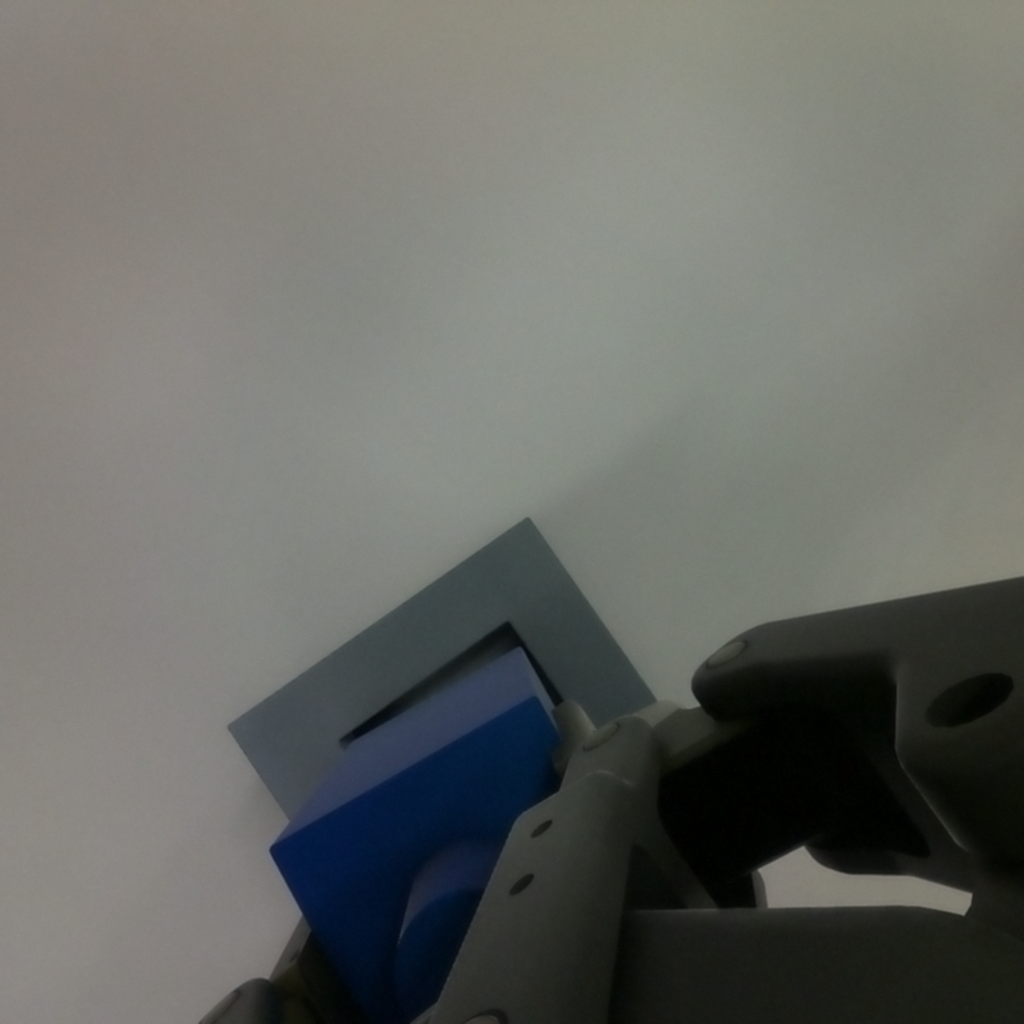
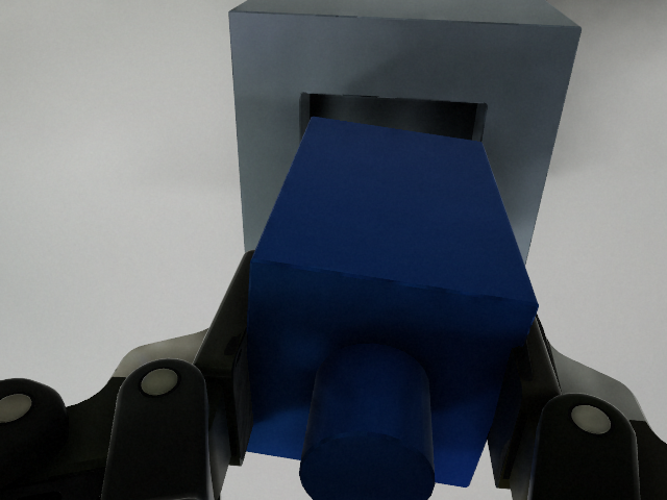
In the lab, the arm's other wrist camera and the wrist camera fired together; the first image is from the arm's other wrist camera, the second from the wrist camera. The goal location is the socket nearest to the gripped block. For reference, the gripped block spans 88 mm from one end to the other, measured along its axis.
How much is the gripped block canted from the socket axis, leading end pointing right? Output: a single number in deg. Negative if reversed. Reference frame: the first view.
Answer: 1
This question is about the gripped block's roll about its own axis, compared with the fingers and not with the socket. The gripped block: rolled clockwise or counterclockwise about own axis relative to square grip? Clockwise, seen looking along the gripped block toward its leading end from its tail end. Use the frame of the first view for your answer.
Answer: Clockwise
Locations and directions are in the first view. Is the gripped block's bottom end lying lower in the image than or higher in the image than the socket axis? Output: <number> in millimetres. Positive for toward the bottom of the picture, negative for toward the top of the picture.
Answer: -0.2
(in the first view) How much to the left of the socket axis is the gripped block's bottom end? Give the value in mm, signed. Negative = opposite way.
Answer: -0.2
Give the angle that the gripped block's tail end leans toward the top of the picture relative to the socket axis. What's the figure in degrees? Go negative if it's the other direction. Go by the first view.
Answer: -1
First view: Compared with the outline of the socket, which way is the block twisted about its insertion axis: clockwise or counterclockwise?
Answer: It's twisted clockwise.
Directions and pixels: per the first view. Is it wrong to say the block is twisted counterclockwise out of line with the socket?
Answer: Yes
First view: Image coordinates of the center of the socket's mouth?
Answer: (482, 766)
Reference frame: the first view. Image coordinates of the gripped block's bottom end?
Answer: (483, 779)
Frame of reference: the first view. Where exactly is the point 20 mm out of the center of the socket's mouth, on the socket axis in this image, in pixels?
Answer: (482, 787)
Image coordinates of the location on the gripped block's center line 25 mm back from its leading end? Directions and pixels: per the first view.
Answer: (481, 813)
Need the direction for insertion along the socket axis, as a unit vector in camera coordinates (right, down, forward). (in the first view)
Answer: [-0.03, 0.07, 1.00]
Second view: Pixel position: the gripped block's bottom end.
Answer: (382, 205)
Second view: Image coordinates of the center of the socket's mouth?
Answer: (385, 183)
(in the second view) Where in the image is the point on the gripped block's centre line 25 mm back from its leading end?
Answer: (379, 252)
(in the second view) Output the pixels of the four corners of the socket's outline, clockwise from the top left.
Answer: (299, 92), (487, 103), (460, 263), (300, 249)
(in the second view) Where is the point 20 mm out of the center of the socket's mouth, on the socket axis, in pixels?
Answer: (382, 214)
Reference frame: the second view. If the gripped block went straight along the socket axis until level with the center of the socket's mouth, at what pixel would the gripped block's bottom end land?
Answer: (384, 183)
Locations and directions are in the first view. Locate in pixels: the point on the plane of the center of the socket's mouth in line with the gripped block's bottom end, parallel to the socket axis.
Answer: (483, 765)
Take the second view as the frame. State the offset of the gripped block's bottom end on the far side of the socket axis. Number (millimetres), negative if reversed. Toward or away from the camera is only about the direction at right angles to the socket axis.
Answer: 0.1
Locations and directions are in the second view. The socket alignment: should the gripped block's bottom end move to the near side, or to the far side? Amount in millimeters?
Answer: 0.1 mm to the near side
